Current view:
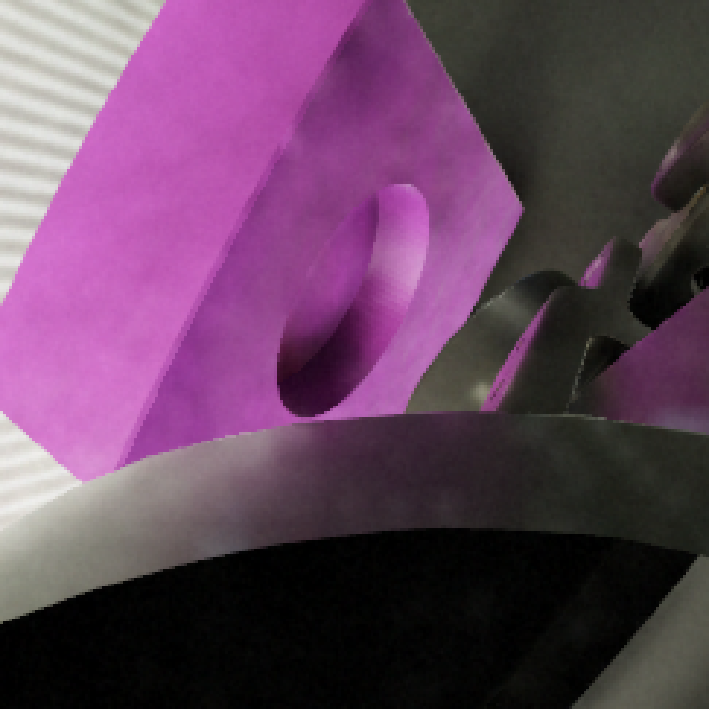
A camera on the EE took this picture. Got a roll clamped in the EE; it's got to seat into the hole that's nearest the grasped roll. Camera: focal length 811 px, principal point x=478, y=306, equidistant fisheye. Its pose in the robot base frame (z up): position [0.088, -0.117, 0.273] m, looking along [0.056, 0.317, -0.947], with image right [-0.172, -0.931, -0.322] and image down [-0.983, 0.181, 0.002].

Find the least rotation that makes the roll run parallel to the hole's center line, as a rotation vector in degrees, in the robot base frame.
[8, -5, 11]

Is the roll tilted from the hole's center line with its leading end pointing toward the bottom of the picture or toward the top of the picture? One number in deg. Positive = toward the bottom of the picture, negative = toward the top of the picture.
-13

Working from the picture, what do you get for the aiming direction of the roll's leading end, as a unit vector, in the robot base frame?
[0.72, 0.67, -0.16]

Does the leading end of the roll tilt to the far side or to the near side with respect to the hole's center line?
far side
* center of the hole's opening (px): x=359, y=304
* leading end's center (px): x=487, y=368
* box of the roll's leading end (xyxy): [395, 267, 568, 460]
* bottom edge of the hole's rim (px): x=301, y=417
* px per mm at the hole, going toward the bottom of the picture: 4.9
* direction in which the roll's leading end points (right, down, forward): [-0.70, -0.59, 0.41]
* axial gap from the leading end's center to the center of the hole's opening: 29.9 mm
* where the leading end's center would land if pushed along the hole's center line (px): x=360, y=302
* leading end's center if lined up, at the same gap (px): x=485, y=369
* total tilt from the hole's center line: 15°
